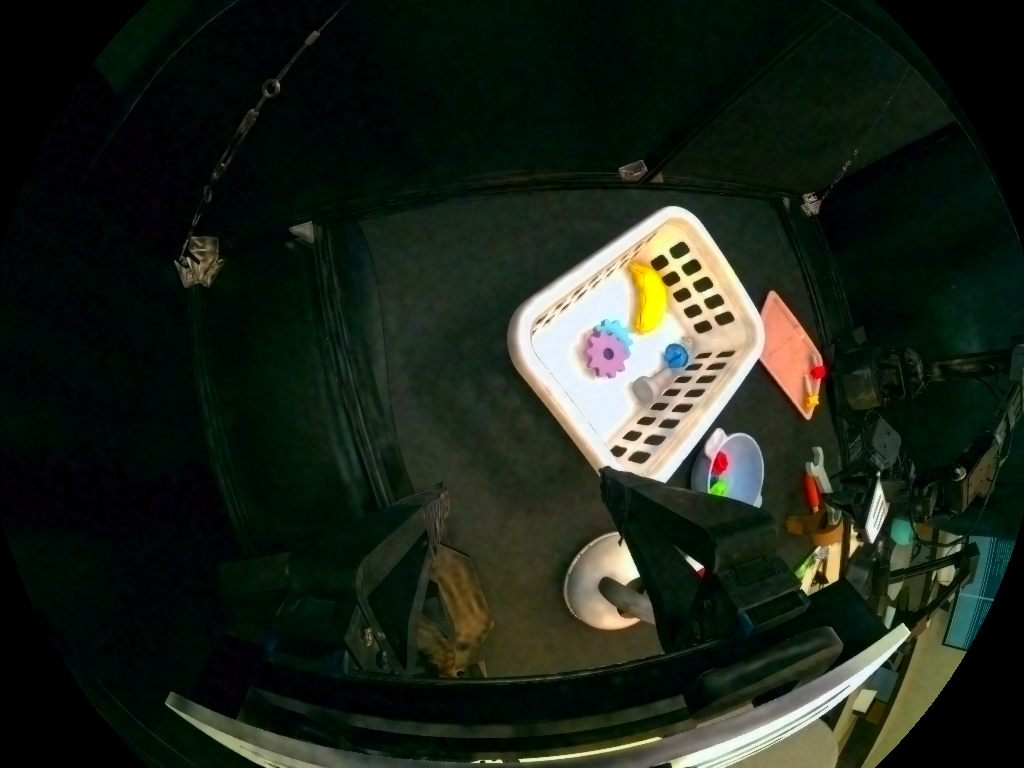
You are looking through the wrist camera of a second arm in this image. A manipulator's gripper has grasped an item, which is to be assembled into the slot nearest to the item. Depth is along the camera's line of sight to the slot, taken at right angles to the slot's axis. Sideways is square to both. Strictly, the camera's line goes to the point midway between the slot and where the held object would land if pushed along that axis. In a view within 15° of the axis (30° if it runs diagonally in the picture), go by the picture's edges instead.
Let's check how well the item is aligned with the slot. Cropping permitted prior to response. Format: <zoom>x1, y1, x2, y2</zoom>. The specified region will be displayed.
<zoom>790, 450, 920, 580</zoom>
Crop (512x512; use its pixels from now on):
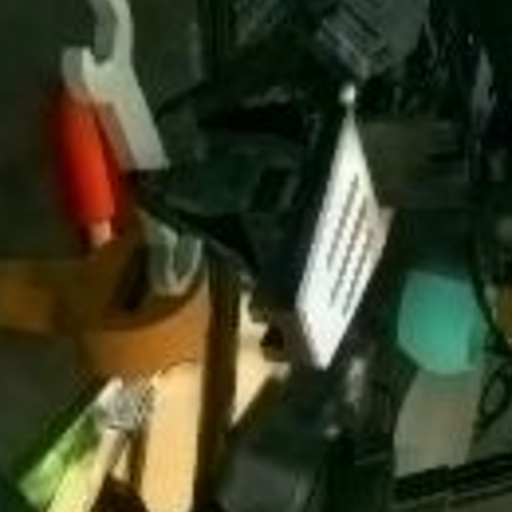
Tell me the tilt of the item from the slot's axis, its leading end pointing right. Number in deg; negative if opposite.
9.6
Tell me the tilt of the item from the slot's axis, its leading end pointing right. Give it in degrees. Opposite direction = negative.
9.6
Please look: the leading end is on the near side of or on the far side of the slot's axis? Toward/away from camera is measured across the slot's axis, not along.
near side
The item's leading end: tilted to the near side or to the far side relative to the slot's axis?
far side
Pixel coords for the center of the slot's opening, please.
(135, 278)
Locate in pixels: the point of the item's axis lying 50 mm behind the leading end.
(159, 205)
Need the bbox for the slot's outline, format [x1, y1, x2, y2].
[105, 246, 164, 311]
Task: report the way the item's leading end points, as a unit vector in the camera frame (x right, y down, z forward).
[0.67, 0.74, 0.07]
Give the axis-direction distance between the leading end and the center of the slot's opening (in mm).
7.1 mm
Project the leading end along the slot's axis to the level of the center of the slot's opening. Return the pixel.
(186, 286)
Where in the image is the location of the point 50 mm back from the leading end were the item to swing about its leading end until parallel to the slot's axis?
(175, 181)
